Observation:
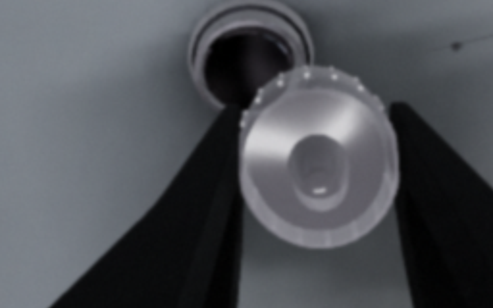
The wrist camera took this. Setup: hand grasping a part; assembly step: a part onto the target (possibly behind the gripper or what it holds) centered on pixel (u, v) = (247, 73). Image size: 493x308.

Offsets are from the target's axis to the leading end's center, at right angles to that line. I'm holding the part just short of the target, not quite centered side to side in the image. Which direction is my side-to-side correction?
Leftward.
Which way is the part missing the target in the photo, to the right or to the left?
It's missing it to the right.
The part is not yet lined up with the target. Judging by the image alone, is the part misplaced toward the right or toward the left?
Toward the right
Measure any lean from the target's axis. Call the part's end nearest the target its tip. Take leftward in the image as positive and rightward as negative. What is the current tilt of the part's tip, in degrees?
-2°
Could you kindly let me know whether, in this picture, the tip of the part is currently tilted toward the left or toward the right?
The tip is tilted toward the right.
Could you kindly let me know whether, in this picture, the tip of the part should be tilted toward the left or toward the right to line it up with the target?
The tip should be tilted toward the left.
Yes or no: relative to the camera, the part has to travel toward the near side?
Yes
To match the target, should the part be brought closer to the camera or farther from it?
Closer
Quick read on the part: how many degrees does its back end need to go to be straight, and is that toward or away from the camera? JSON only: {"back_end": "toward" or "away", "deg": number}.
{"back_end": "away", "deg": 21}
